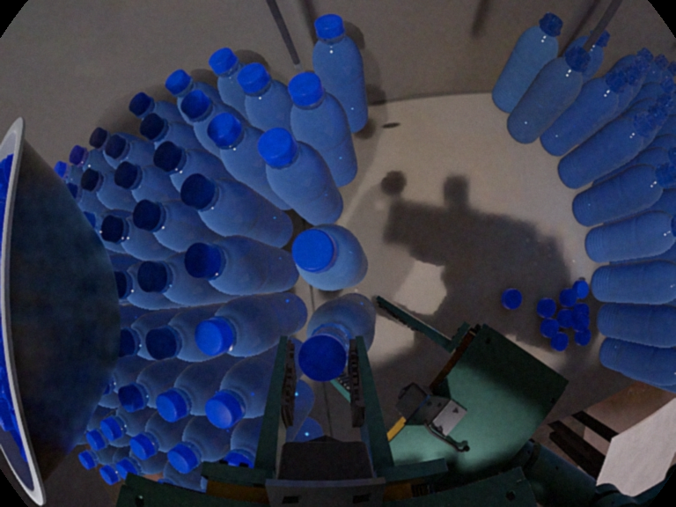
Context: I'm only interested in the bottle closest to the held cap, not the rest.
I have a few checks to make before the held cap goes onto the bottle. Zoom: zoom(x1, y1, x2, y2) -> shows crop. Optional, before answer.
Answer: zoom(280, 310, 380, 410)
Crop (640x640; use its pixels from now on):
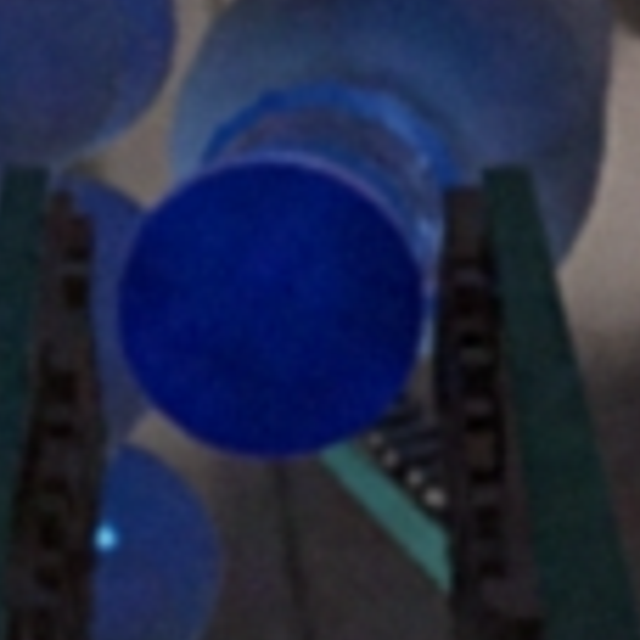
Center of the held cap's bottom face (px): [271, 296]
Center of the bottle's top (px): [302, 254]
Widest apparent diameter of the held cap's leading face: 299 px
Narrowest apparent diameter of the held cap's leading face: 287 px
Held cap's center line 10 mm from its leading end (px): [271, 308]
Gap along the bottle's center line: 6.3 mm
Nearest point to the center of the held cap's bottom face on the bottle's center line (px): [290, 269]
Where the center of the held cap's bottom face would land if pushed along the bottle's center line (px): [283, 280]

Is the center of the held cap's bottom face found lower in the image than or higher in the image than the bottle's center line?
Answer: Lower

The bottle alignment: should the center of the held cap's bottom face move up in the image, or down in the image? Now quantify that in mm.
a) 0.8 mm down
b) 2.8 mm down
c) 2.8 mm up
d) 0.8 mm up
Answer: c

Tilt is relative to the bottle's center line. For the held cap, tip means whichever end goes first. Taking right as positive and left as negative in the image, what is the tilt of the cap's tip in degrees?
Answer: -11°

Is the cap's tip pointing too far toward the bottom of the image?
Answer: Yes

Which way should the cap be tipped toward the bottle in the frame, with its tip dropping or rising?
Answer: rising
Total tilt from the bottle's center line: 14°
